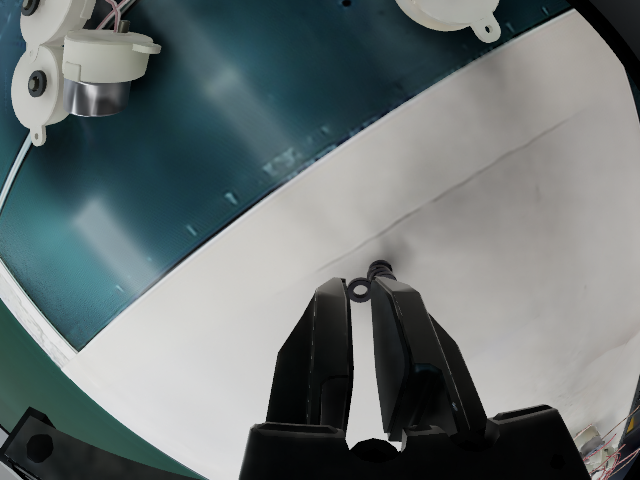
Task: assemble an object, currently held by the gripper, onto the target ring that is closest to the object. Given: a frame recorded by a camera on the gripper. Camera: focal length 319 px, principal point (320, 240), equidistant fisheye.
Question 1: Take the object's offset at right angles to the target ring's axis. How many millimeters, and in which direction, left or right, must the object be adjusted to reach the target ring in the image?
9 mm, right

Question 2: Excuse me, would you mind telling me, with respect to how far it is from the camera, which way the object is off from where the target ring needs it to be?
Too near the camera

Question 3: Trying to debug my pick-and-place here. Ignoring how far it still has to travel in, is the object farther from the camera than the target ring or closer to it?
Closer
